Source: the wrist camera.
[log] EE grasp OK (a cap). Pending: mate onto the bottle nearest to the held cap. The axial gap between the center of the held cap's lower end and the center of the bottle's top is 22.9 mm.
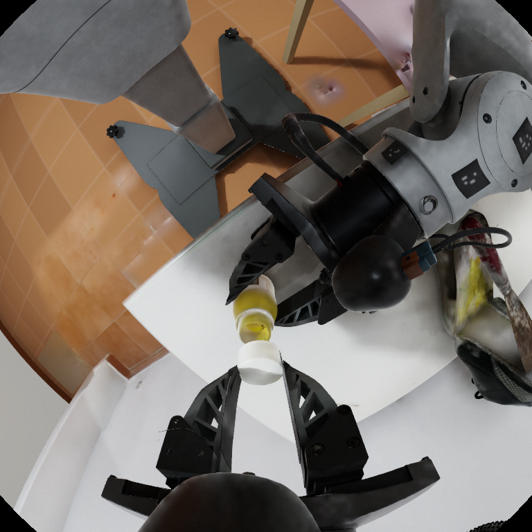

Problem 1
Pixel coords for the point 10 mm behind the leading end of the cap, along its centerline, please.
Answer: x=260, y=366

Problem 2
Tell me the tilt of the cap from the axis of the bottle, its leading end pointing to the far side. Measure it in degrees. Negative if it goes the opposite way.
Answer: -8

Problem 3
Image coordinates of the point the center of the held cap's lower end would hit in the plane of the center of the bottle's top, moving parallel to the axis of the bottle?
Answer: x=259, y=335

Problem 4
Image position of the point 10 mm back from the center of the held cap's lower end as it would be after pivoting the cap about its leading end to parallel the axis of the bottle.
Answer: x=260, y=364

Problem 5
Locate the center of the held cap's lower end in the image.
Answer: x=259, y=355
